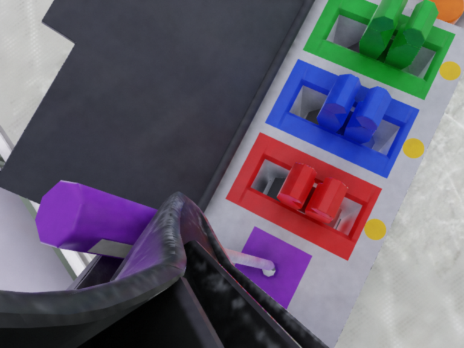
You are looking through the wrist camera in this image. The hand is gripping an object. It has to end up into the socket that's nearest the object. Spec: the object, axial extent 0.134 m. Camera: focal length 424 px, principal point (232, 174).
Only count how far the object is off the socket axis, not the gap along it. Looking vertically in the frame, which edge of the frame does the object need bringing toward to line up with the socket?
The bottom edge
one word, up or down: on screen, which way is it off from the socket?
up
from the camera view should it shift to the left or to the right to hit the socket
to the left
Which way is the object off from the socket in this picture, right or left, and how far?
Right, 2 mm
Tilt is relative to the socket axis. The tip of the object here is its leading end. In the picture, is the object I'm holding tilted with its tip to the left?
No
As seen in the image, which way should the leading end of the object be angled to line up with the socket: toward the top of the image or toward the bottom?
top
